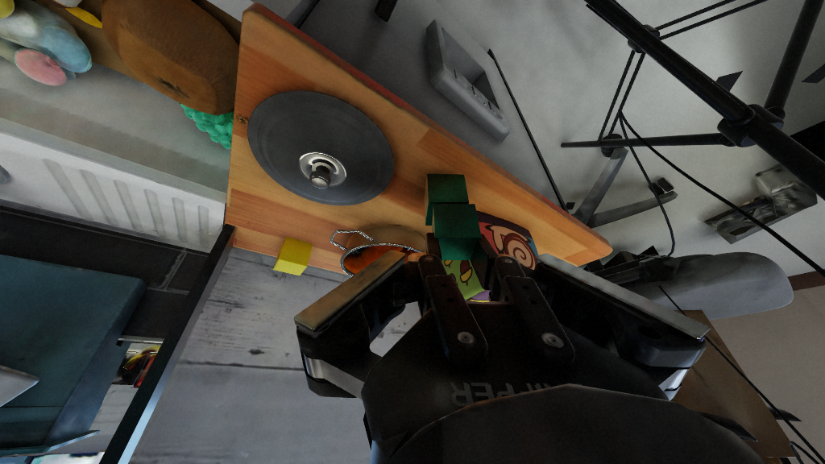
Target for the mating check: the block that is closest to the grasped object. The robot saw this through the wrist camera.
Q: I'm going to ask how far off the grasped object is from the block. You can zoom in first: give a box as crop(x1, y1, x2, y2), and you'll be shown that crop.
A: crop(420, 160, 530, 270)
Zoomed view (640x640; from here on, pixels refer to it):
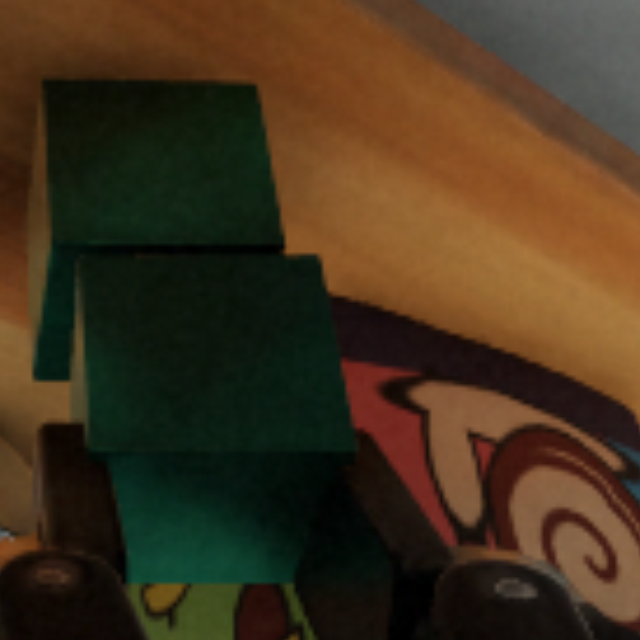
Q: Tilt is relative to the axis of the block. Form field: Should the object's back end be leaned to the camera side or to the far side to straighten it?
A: The back end should be leaned 2.5° to the far side.
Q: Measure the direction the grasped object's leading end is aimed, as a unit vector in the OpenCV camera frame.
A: [0.01, -0.80, 0.60]
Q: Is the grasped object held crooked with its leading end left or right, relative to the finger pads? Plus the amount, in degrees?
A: Left, 0.5°
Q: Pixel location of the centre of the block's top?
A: (151, 318)
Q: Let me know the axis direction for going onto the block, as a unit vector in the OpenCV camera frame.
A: [0.00, -0.83, 0.56]
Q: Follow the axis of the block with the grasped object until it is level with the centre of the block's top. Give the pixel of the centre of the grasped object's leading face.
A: (184, 314)
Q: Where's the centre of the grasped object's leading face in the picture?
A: (186, 331)
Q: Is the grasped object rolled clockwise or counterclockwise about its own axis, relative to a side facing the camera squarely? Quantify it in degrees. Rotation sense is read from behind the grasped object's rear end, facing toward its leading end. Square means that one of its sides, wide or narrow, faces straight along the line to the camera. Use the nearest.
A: Clockwise, 10.5°
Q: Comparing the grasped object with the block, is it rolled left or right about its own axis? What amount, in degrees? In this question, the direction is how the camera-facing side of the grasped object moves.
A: Left, 3.1°
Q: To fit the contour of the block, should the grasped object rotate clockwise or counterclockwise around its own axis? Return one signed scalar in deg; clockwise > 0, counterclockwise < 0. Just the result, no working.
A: +3.1
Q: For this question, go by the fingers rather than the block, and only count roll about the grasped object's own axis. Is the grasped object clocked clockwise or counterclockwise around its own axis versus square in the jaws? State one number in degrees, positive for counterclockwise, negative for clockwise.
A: +1.8
